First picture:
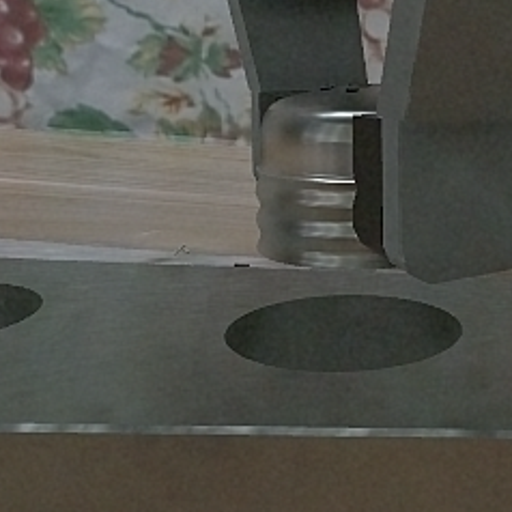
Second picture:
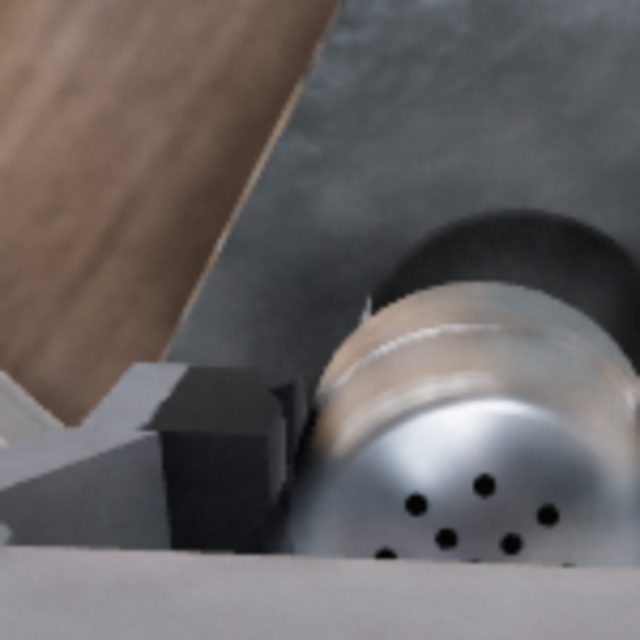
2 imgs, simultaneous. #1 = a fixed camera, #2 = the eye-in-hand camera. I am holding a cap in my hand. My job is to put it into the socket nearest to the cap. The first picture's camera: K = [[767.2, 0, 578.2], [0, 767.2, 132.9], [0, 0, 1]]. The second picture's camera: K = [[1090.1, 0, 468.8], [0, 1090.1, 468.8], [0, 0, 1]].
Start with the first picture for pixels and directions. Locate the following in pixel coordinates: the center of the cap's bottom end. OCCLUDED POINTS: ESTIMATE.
(378, 238)
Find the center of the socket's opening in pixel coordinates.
(348, 327)
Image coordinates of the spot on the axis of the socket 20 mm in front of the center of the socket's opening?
(355, 194)
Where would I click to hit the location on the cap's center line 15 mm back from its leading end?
(377, 135)
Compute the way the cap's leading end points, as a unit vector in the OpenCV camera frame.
[-0.02, 0.99, 0.10]
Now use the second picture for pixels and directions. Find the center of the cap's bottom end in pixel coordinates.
(479, 448)
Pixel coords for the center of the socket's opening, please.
(514, 365)
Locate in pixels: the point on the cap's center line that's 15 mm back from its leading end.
(477, 523)
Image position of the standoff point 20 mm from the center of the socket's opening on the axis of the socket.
(515, 456)
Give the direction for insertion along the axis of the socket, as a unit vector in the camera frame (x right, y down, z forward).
[0.03, -0.49, 0.87]
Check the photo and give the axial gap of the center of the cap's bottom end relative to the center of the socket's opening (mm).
14.1
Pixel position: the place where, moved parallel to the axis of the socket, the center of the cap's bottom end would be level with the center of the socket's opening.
(482, 386)
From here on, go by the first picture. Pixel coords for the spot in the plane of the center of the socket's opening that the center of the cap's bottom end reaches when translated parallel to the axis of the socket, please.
(373, 332)
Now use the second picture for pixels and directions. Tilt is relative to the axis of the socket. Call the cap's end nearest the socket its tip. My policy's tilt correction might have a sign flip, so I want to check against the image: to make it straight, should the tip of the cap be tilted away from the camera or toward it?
The tip should be tilted toward the camera.
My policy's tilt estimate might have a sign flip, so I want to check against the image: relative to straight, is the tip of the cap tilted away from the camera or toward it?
The tip is tilted away from the camera.
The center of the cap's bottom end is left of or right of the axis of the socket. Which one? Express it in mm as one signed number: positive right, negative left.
-3.4
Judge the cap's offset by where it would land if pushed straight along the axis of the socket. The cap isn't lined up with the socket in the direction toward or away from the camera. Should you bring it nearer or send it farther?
Nearer
